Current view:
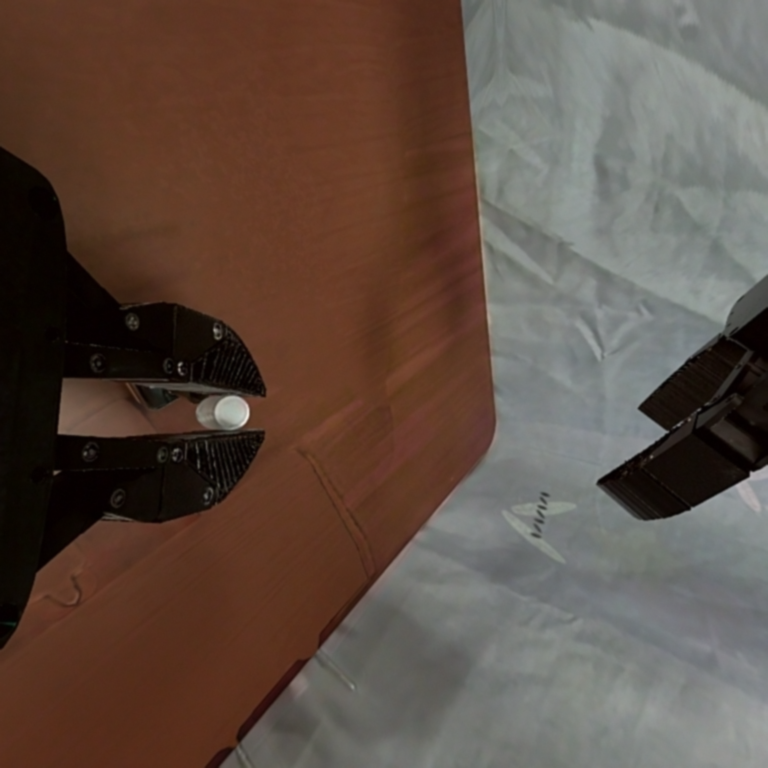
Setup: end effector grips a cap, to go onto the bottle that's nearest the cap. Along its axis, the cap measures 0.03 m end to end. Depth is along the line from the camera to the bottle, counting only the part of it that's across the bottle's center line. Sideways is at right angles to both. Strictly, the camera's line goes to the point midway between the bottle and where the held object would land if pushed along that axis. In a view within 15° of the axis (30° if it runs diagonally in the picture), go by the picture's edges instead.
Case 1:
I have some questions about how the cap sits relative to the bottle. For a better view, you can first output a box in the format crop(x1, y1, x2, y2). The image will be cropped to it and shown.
crop(160, 350, 270, 460)
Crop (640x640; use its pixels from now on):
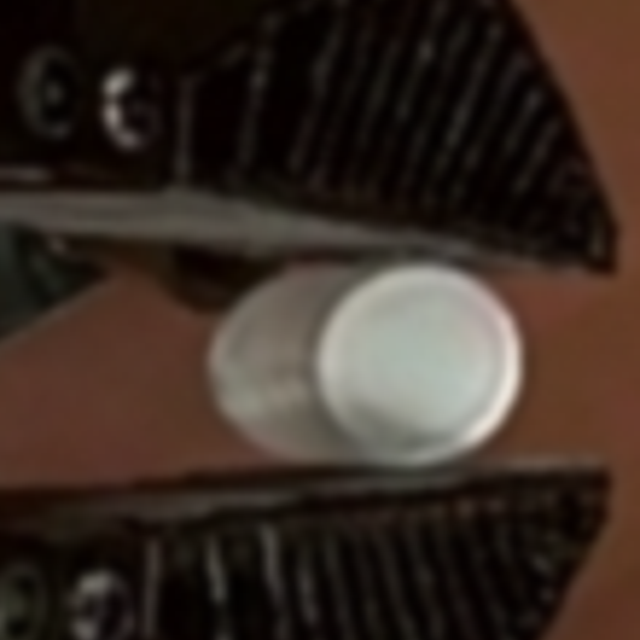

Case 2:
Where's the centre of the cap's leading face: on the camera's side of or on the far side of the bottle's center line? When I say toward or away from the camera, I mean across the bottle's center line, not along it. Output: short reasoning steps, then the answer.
Leading end at [312, 364], bottle at [222, 251]
Gap along the axis ≈ 15.8 mm
Pushed straight on, it lands at [232, 325]
Its miss has a component of 46.0 px away from the camera
Scale that way ≈ 10.64 px/mm
Offset = 46.0 / 10.64 = 4.3 mm
Answer: far side

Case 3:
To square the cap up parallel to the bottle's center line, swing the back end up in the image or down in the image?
down

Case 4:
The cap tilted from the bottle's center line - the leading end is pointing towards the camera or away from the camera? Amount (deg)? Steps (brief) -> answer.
Leading end at [312, 364]
30 mm back along its center line: [418, 363]
If it were straight, that would be at [490, 452]
The difference has a component of 95.7 px towards the camera
At about 11.44 px/mm, that's 95.7 / 11.44 = 8.4 mm
Its back end leans asin(8.4 / 30) = 16° that way, so its leading end points away from the camera
Answer: 16° away

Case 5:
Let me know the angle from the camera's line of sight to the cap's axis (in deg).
14

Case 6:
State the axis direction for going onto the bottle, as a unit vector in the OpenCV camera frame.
[-0.74, -0.18, 0.65]

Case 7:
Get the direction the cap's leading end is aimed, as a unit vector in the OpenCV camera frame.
[-0.61, 0.06, 0.79]

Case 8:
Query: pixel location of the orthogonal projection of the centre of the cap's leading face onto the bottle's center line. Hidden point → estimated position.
[303, 287]
